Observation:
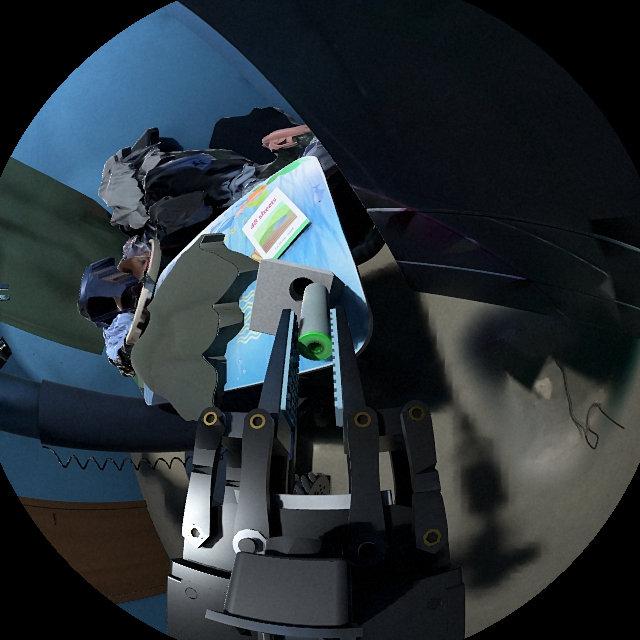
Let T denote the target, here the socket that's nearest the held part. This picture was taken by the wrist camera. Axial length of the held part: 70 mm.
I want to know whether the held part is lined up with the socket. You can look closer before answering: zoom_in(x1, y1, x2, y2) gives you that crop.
zoom_in(260, 250, 360, 350)
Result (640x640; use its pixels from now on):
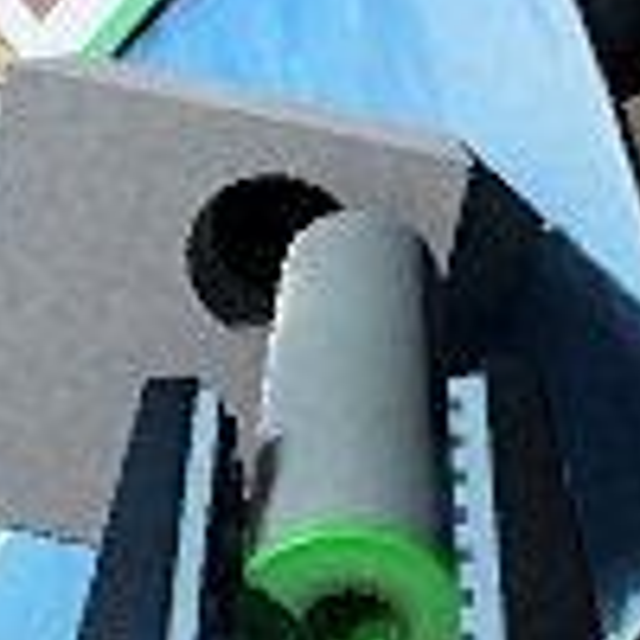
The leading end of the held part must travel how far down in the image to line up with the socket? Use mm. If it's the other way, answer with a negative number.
-0.8
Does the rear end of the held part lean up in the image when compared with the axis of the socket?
no
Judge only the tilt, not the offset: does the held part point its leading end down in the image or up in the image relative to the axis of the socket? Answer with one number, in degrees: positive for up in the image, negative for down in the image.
16.3
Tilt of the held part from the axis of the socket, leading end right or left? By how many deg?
right, 1.1°
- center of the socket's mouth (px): [275, 258]
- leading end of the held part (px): [362, 272]
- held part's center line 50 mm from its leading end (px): [350, 504]
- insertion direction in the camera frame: [-0.01, -0.27, 0.96]
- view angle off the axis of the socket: 9.4°
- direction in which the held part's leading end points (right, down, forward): [0.01, -0.53, 0.85]
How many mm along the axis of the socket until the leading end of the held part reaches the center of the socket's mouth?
Unclear from nearly end-on: roughly 3 to 23 mm. A look from the side would help.
